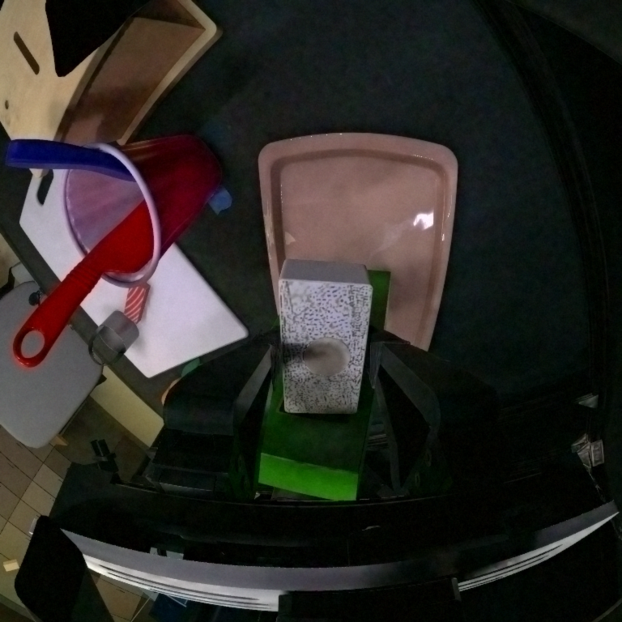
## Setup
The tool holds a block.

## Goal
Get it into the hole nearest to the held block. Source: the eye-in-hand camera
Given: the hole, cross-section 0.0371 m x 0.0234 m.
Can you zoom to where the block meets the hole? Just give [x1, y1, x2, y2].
[210, 180, 500, 470]
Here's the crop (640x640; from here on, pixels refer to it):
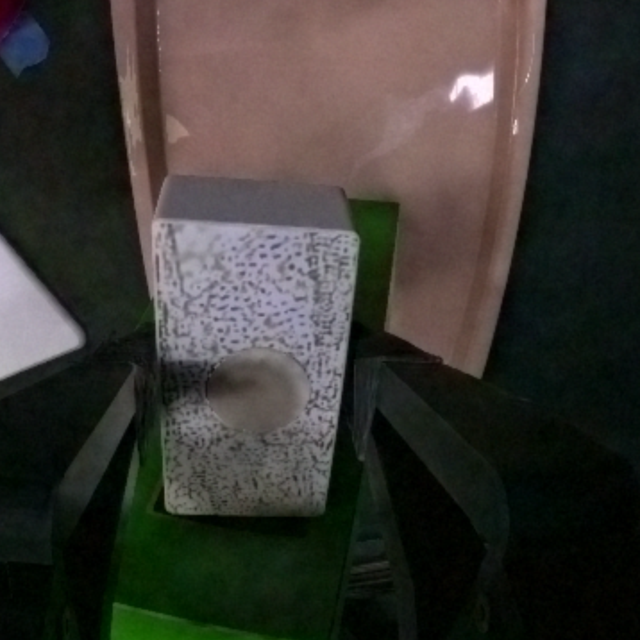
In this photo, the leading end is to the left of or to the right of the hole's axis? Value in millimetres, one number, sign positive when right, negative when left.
+1.7
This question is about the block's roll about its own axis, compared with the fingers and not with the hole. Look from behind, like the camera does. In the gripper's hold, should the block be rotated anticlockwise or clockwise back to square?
It should be rotated anticlockwise by 2 degrees.
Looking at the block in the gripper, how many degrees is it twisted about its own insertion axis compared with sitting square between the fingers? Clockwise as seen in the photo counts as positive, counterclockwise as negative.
2°
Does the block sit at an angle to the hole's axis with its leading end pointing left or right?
left
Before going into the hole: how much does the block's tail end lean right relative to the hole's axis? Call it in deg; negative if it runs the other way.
+6
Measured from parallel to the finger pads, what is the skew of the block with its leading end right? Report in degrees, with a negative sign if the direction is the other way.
+1
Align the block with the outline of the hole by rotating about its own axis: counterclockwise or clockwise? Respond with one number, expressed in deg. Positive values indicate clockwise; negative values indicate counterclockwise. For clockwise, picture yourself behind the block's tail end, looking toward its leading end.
+14
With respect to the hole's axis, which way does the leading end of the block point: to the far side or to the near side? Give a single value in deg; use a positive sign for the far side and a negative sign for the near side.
-7
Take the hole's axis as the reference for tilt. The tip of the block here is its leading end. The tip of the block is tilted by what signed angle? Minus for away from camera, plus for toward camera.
+7°
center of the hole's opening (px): [238, 488]
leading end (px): [245, 483]
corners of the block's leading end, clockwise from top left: [173, 450], [317, 453], [323, 517], [165, 514]
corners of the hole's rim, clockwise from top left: [180, 441], [322, 463], [305, 541], [150, 513]
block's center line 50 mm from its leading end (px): [252, 304]
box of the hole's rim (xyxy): [150, 441, 322, 541]
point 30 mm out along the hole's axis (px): [229, 404]
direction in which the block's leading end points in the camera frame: [-0.01, 0.86, 0.50]
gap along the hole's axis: 2.9 mm
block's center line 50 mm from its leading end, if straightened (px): [229, 322]
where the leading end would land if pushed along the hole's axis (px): [245, 490]
